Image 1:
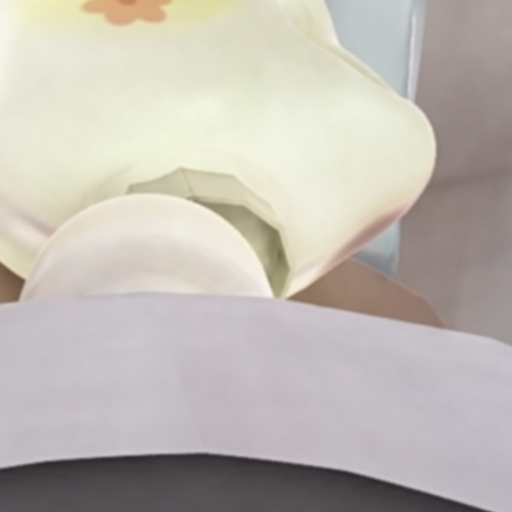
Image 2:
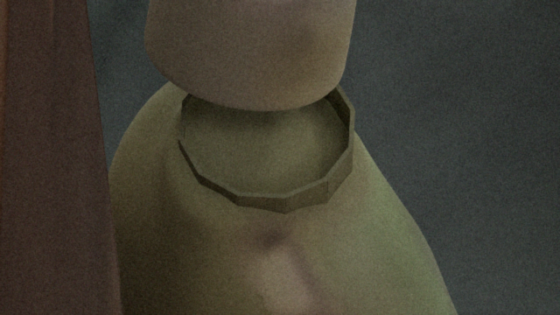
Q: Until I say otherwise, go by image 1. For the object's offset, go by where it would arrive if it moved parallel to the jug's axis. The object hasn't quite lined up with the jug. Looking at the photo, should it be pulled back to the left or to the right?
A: It should be pulled back to the right.
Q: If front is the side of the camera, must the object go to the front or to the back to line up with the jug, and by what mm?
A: To the back, 7.5 mm.
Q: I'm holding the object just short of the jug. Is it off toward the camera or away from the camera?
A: It's off toward the camera.
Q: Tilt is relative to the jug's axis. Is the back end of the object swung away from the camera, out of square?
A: No
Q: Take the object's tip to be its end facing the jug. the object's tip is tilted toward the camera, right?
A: no
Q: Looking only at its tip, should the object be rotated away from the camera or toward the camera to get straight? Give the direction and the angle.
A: Toward the camera, 22°
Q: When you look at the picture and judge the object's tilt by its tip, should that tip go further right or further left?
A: The tip should go further left.
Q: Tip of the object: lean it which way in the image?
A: Left
